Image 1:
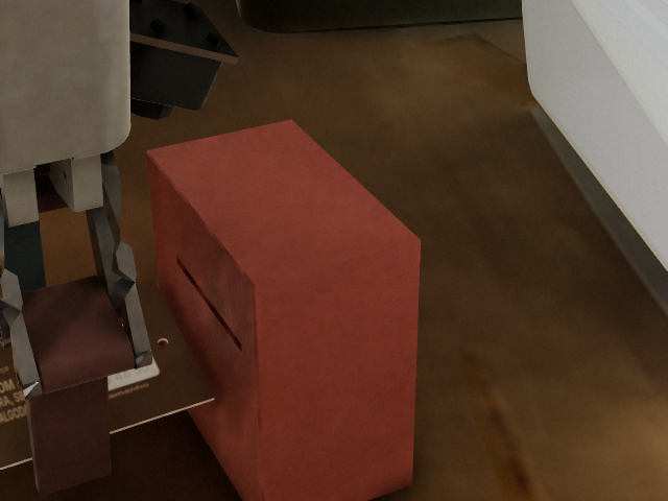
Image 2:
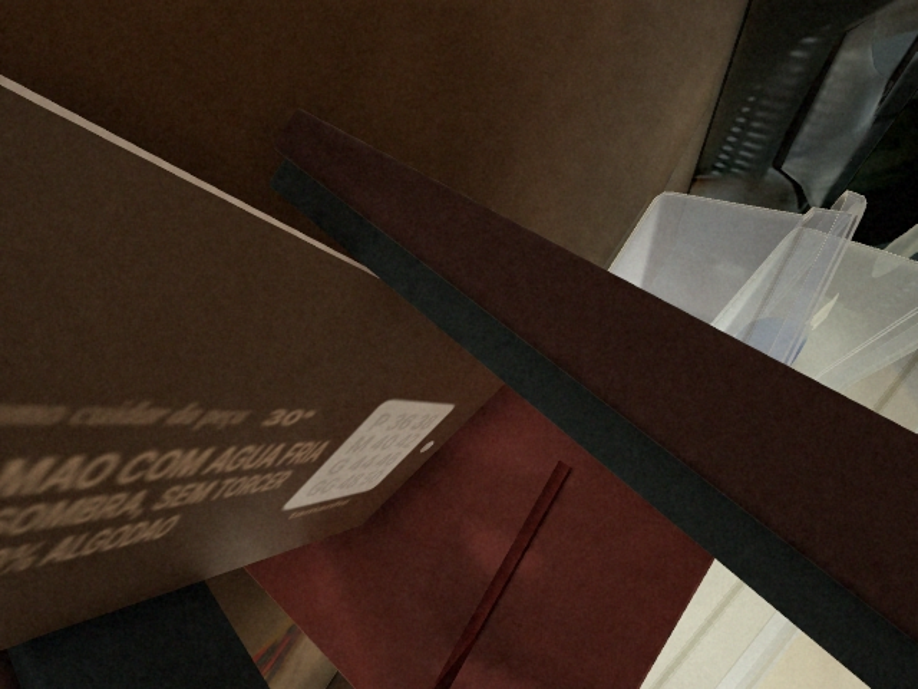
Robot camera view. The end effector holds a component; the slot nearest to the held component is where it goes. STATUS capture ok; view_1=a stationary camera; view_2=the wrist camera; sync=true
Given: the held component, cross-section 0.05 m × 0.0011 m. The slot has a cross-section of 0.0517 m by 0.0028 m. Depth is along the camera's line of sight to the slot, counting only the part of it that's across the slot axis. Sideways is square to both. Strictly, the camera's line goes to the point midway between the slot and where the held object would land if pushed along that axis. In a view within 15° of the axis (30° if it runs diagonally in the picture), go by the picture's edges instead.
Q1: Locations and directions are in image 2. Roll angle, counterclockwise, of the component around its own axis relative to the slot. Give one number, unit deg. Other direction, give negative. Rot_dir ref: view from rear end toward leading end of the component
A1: -17
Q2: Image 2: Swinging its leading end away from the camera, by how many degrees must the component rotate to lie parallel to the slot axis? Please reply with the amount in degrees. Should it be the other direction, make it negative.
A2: 1
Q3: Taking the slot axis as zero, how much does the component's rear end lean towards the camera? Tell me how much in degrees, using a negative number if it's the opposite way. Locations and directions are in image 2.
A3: -1
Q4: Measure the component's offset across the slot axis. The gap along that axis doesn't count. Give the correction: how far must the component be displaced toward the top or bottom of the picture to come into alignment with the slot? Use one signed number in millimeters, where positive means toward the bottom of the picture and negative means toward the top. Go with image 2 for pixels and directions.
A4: +27.8 mm
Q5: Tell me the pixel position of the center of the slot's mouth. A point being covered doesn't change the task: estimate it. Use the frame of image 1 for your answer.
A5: [207, 301]
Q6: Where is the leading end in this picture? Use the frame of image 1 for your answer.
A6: [182, 337]
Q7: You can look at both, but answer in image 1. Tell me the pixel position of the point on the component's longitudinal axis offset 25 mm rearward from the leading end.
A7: [105, 360]
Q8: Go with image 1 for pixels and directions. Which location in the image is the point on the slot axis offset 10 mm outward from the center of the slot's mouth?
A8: [175, 310]
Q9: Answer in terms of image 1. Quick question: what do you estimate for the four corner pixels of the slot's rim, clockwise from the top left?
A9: [176, 255], [241, 344], [241, 352], [177, 263]
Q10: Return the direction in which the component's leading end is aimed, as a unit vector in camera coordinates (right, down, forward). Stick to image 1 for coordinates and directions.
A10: [0.89, -0.26, 0.38]
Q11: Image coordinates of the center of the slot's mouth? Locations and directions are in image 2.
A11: [498, 584]
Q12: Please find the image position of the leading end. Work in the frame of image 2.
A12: [440, 443]
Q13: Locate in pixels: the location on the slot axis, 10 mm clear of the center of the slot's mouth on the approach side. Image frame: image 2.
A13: [480, 604]
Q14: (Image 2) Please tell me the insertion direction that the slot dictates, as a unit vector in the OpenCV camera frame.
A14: [0.38, 0.16, 0.91]
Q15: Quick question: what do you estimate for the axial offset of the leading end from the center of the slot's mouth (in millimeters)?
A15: 3.2
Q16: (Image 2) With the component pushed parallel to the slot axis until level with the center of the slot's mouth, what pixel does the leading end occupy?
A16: [447, 442]
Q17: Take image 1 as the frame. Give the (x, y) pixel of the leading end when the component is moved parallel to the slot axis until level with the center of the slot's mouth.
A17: [192, 334]
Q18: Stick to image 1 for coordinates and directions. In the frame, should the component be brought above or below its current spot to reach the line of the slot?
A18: Above
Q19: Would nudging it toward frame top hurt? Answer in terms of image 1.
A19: No
